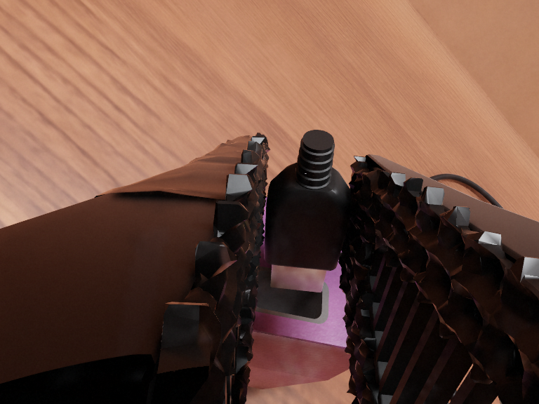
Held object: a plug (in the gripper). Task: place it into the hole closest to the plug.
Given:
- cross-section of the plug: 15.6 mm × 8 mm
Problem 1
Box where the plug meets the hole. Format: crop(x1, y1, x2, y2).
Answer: crop(180, 70, 500, 390)
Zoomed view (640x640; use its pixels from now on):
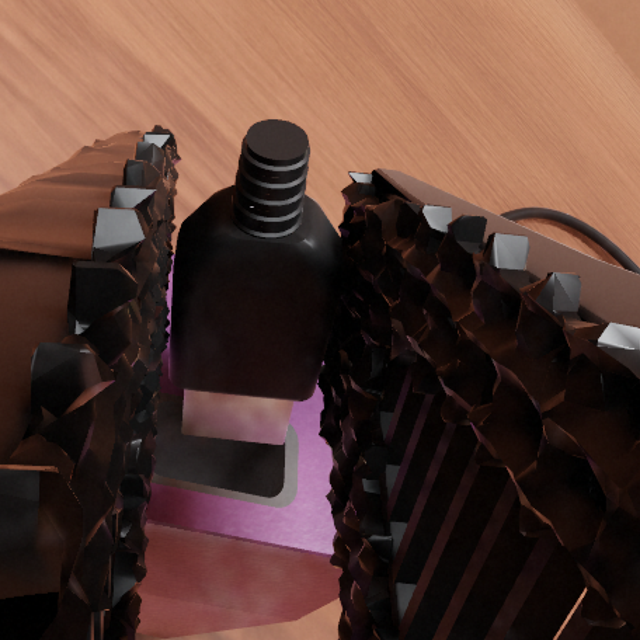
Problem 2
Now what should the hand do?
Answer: Swing the plug's tail end 13° right and 8° down in the image, pivoting on its leading end. Shift the plug 1 mm down in the image. Then guide it straight in.
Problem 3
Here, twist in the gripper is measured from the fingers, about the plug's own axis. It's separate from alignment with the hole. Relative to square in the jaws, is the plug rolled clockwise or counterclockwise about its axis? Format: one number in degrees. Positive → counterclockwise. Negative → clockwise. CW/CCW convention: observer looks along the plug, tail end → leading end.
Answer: -2
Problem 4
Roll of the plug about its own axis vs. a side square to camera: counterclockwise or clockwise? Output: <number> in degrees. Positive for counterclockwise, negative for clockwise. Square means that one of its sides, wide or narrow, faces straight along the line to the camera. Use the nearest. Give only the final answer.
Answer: +4
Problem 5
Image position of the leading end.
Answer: [233, 423]
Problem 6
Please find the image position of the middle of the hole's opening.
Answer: [218, 448]
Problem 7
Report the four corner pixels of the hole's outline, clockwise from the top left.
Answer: [154, 397], [286, 426], [283, 501], [144, 472]
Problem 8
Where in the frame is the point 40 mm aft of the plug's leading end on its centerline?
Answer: [272, 169]
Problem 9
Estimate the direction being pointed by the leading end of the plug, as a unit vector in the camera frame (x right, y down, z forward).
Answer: [-0.03, 0.67, 0.75]
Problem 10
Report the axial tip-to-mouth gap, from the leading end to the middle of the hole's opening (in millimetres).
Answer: 5 mm
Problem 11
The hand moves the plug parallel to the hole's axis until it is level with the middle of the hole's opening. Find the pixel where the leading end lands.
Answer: [221, 437]
